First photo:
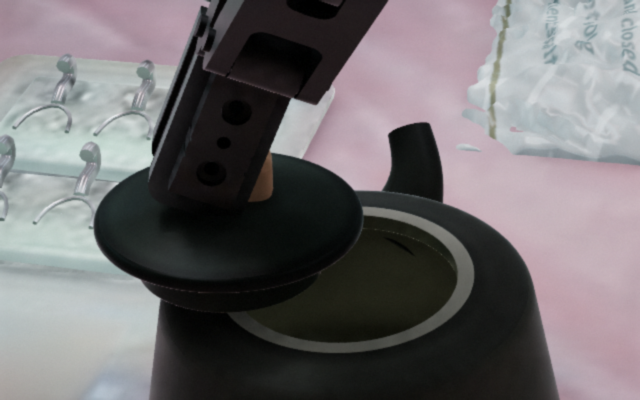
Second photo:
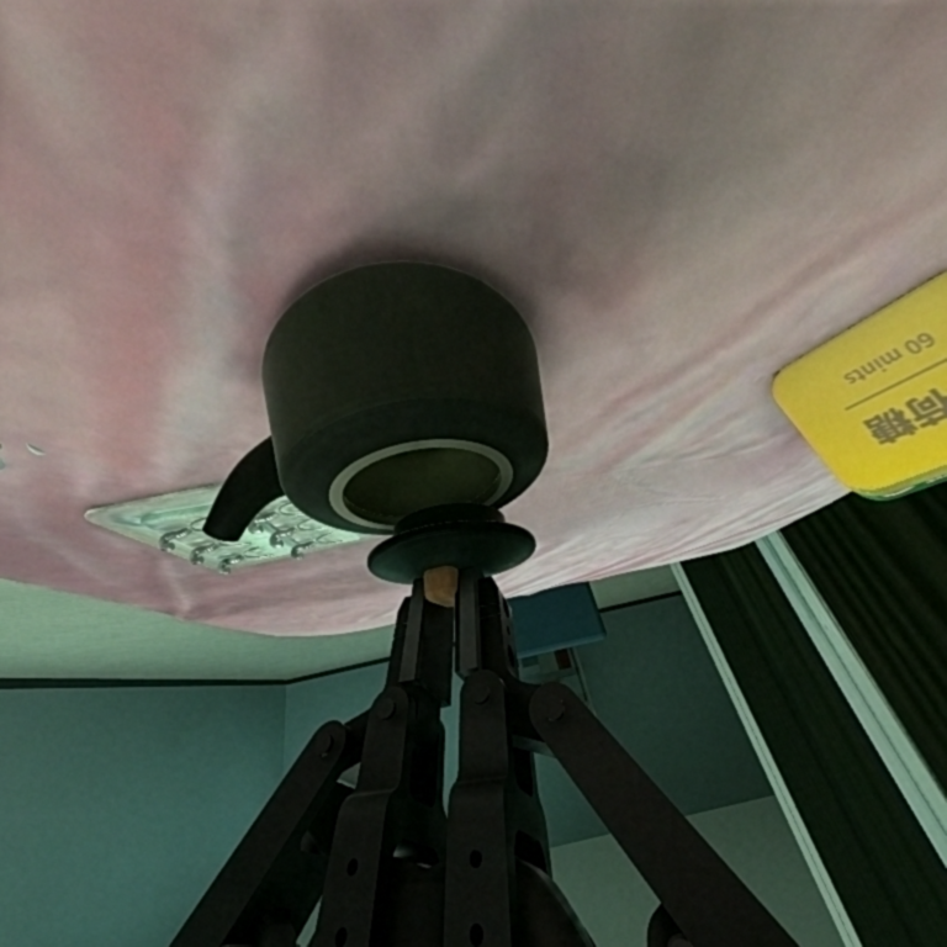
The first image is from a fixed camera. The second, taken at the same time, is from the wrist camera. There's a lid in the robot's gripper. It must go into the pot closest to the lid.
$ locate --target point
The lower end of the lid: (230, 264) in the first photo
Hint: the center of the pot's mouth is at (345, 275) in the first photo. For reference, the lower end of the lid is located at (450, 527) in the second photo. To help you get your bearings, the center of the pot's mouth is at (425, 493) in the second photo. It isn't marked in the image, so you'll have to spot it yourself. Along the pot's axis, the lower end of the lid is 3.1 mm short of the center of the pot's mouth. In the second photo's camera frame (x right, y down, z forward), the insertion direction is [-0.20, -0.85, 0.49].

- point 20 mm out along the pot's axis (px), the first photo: (341, 201)
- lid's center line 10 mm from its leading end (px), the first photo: (228, 225)
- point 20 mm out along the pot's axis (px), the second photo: (434, 552)
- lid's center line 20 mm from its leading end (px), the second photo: (455, 580)
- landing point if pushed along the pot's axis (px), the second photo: (448, 520)
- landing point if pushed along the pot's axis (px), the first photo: (231, 275)

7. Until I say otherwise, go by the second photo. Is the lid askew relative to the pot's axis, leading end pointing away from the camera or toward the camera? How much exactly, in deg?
0°

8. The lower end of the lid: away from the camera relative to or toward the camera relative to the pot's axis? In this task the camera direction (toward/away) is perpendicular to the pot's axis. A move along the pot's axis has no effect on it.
away

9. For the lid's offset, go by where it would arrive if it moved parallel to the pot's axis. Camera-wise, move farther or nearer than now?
Nearer
